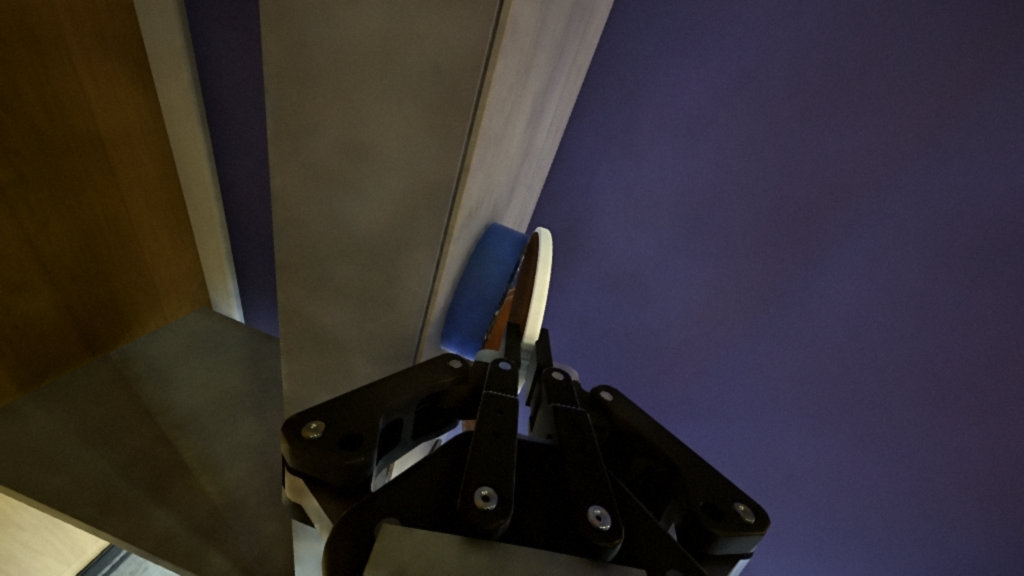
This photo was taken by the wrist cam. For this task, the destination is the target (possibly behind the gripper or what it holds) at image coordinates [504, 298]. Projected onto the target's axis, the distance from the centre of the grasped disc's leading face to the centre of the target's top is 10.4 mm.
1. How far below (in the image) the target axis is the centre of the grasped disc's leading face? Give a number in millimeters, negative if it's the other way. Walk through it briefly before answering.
Leading end at (516, 309), target at (504, 298)
Gap along the axis ≈ 10.4 mm
Pushed straight on, it lands at (501, 303)
Its miss has a component of 5.5 px down in the image
Scale that way ≈ 1.52 px/mm
Offset = 5.5 / 1.52 = 3.6 mm
=> +3.6
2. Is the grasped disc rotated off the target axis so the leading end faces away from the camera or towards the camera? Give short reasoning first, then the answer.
If it were straight, the grasped disc would be seen about 90° from end-on
It's seen about 96° from end-on
Its rear end leans 96 - 90 = 6° away from the camera, so its leading end points towards the camera
=> Towards
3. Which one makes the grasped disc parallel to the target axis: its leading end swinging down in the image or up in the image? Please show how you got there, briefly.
Leading end at (516, 309)
10 mm back along its center line: (532, 313)
If it were straight, that would be at (531, 315)
The difference has a component of 2.9 px up in the image
At about 1.62 px/mm, that's 2.9 / 1.62 = 1.8 mm
Its rear end leans asin(1.8 / 10) = 10° that way, so its leading end points down in the image
=> Up
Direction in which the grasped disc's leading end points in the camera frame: [-0.97, -0.22, -0.07]
